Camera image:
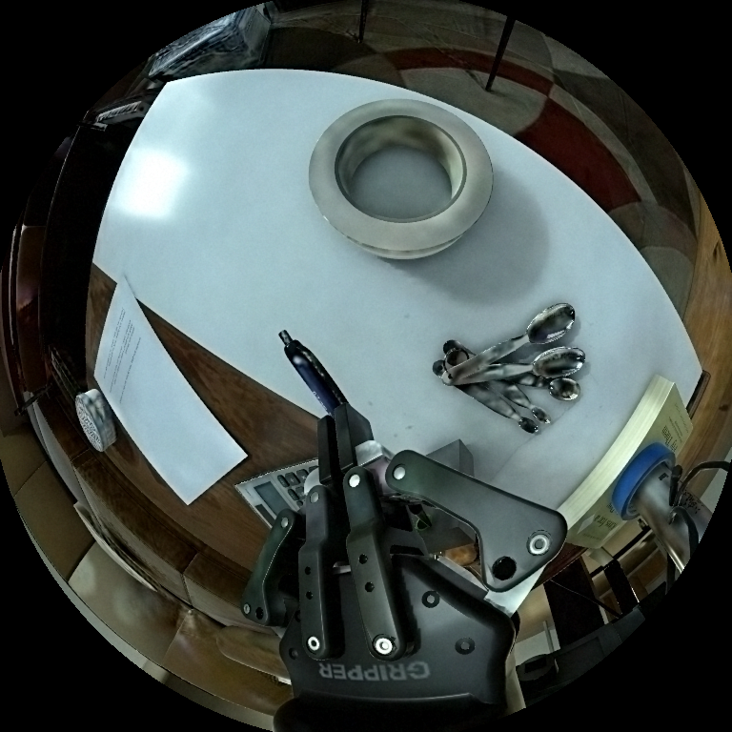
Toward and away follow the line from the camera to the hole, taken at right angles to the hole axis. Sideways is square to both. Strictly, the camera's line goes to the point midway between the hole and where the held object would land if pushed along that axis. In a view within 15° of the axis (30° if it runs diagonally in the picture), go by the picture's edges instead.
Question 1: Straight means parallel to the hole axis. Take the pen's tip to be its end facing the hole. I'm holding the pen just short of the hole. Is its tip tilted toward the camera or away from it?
Toward the camera.

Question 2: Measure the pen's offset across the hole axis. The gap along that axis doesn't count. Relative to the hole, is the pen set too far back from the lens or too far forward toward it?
Too far forward toward the lens, 8 mm.

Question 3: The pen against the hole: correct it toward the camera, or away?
away

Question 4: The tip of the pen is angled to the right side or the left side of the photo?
It is angled to the left side.

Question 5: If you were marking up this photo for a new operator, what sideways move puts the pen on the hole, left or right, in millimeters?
Left, 1 mm

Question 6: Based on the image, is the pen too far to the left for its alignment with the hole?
No
